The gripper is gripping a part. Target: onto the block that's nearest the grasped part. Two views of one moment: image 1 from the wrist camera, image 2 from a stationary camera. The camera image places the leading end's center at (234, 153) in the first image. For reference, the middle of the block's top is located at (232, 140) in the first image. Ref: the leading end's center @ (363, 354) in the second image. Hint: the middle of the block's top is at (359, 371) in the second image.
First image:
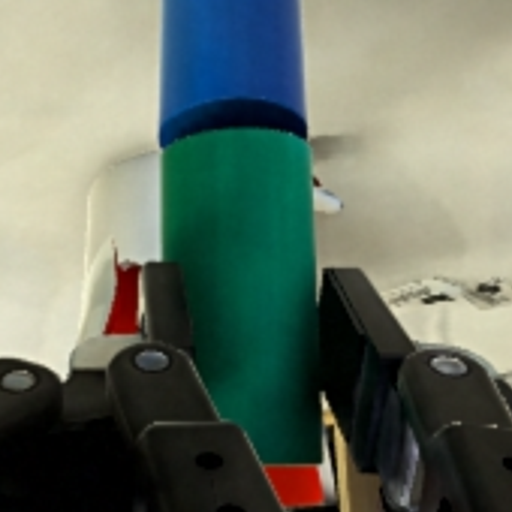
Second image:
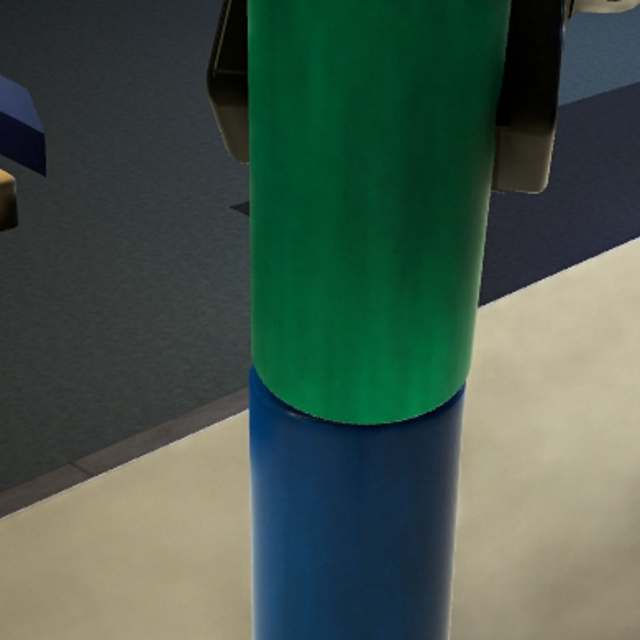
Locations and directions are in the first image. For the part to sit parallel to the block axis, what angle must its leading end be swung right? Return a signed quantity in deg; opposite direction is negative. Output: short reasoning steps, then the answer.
Leading end at (234, 153)
50 mm back along its center line: (240, 407)
If it were straight, that would be at (238, 399)
The difference has a component of 2.2 px right
At about 5.52 px/mm, that's 2.2 / 5.52 = 0.4 mm
Its rear end leans asin(0.4 / 50) = 0° that way
Answer: 0
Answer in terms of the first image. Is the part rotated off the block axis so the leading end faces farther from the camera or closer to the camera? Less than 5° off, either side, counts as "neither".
closer
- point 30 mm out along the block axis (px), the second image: (364, 166)
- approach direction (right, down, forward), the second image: [-0.10, 0.88, 0.46]
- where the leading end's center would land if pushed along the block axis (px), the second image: (362, 373)
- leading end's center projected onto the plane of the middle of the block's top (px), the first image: (234, 141)
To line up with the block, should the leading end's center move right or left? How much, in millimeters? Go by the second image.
0.5 mm left
